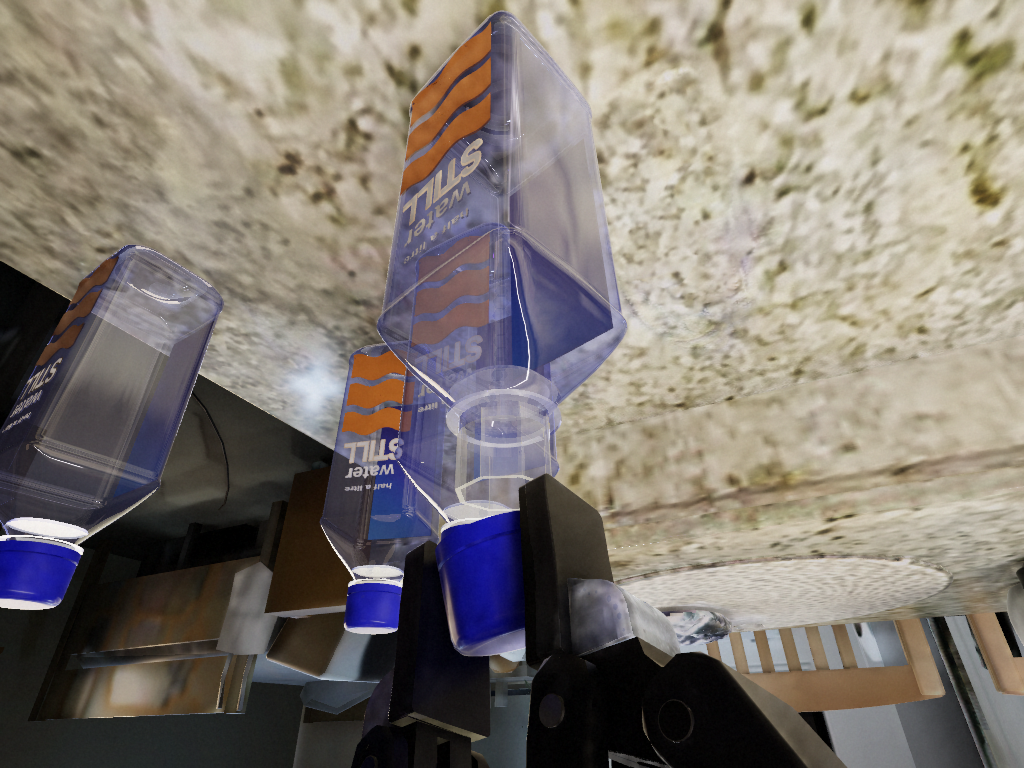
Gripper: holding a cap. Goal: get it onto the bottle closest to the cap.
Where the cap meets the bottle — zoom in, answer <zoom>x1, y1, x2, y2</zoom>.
<zoom>360, 360, 670, 670</zoom>
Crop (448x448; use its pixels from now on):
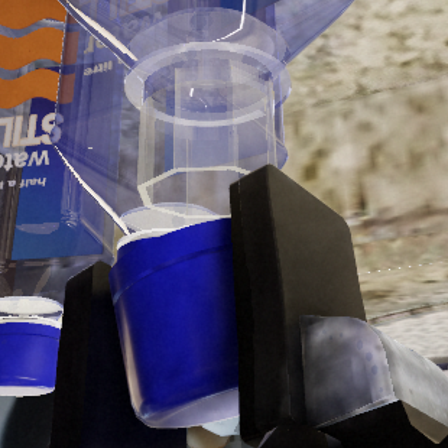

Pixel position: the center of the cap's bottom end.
[204, 257]

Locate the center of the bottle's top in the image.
[209, 194]

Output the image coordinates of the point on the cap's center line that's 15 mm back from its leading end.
[226, 351]

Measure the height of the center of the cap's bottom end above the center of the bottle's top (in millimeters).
12.9

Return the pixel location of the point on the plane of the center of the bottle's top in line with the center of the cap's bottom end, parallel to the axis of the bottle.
[204, 183]

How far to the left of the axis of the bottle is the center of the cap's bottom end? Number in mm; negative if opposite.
0.8

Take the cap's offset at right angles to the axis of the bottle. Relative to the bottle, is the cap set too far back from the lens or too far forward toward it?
Too far forward toward the lens, 5.2 mm.

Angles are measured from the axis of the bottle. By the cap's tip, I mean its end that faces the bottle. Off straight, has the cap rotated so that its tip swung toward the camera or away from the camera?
Away from the camera

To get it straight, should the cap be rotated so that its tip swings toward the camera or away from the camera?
Toward the camera

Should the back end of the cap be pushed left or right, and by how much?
Left, 12.8°

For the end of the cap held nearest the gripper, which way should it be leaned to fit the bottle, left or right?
left
